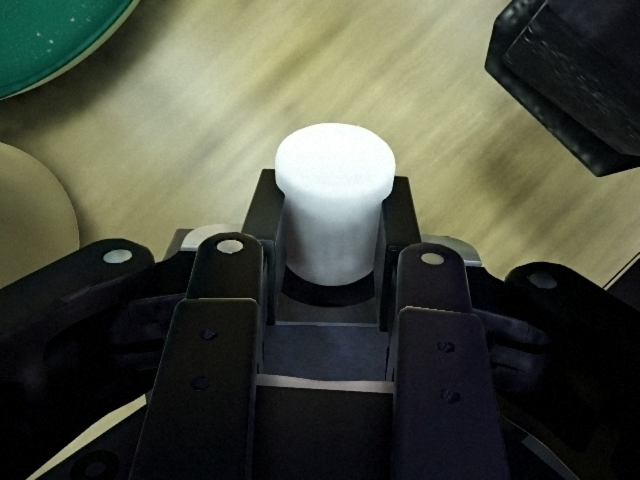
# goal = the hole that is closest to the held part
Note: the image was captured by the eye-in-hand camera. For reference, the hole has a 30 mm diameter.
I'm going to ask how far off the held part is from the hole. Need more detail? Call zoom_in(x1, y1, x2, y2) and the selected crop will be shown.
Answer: zoom_in(210, 100, 470, 360)
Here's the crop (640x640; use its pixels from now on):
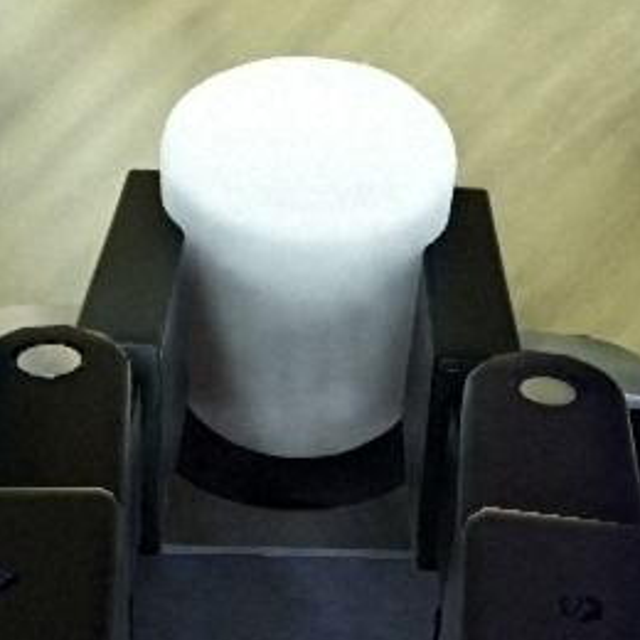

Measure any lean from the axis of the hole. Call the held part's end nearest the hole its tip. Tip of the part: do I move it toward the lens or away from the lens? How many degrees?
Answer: Toward the lens, 16°

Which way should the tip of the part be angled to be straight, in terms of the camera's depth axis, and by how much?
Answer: Toward the camera, 16°

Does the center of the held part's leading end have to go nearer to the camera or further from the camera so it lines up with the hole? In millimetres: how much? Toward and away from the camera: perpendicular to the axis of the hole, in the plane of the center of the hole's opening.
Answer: 4.6 mm nearer

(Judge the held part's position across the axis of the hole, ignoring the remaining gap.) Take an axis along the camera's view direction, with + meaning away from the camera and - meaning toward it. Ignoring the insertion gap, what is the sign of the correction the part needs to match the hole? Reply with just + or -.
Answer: -

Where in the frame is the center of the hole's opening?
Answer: (291, 429)

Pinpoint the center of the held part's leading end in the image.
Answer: (296, 374)

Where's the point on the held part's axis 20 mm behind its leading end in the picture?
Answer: (303, 233)

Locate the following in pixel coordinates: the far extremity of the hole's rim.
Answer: (295, 361)

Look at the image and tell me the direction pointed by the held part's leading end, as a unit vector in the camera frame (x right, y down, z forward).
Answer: [-0.02, 0.71, 0.70]

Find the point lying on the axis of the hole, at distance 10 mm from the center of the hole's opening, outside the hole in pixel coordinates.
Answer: (295, 347)

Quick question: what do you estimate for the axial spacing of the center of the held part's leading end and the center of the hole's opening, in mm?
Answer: 4.2

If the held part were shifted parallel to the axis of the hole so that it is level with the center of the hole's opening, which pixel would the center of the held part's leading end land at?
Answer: (294, 407)

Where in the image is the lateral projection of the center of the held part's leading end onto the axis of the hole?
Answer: (293, 395)

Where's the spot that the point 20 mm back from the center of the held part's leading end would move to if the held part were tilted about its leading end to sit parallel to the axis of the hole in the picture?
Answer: (304, 204)
